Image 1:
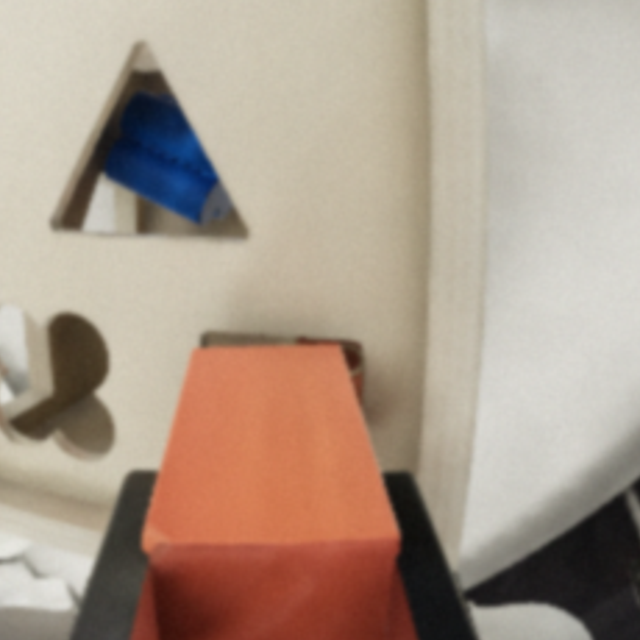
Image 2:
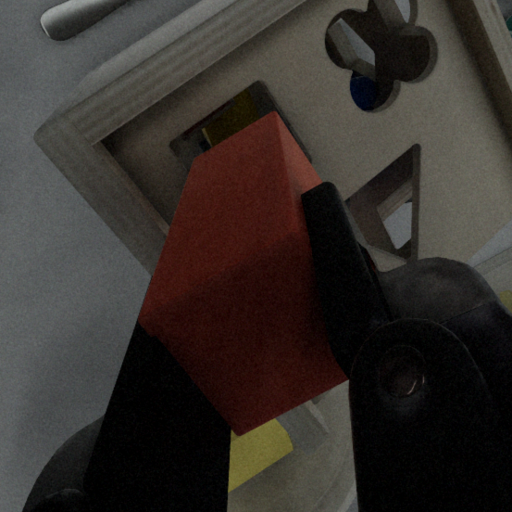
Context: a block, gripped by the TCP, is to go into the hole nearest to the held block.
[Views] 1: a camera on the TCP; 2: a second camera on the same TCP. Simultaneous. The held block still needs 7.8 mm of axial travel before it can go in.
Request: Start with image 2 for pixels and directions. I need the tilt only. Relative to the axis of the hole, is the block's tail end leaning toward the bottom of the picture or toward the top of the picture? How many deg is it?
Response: 6° down

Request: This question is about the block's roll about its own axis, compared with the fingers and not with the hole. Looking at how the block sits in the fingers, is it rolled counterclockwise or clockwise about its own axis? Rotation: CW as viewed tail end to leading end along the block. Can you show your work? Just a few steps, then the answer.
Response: Across its leading end, its midline runs from (219, 195) to (300, 147)
Square in the fingers, that would run from (218, 194) to (301, 148)
So it's rolled about 2° counterclockwise
Final answer: counterclockwise

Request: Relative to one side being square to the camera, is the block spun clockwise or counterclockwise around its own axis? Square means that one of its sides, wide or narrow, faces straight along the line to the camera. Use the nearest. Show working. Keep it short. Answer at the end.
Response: Across its leading end, its midline runs from (219, 195) to (300, 147)
Square to the camera, that would run from (211, 172) to (307, 170)
So it's rolled about 32° counterclockwise
Final answer: counterclockwise

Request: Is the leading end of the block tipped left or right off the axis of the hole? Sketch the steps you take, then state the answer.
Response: Leading end at (259, 171)
50 mm back along its center line: (261, 295)
If it were straight, that would be at (339, 260)
The difference has a component of 74.1 px left
At about 5.14 px/mm, that's 74.1 / 5.14 = 14.4 mm
Its tail end leans asin(14.4 / 50) = 17° that way, so its leading end points right
Final answer: right

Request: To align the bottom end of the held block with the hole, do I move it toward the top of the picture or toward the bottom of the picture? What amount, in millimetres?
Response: 3.3 mm up
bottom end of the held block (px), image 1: (267, 410)
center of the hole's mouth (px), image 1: (279, 414)
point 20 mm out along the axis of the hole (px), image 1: (250, 455)
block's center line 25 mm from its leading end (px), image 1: (270, 479)
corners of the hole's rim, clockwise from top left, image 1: (200, 330), (363, 341), (357, 493), (206, 473)
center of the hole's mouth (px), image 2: (245, 154)
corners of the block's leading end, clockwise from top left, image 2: (192, 158), (274, 108), (324, 184), (245, 231)
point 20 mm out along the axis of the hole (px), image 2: (264, 175)
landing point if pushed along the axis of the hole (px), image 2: (252, 163)
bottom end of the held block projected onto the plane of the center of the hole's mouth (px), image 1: (278, 396)

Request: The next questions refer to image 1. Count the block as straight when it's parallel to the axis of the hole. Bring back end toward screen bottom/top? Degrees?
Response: Toward screen top, 4°

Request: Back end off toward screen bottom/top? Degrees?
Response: Toward screen bottom, 4°
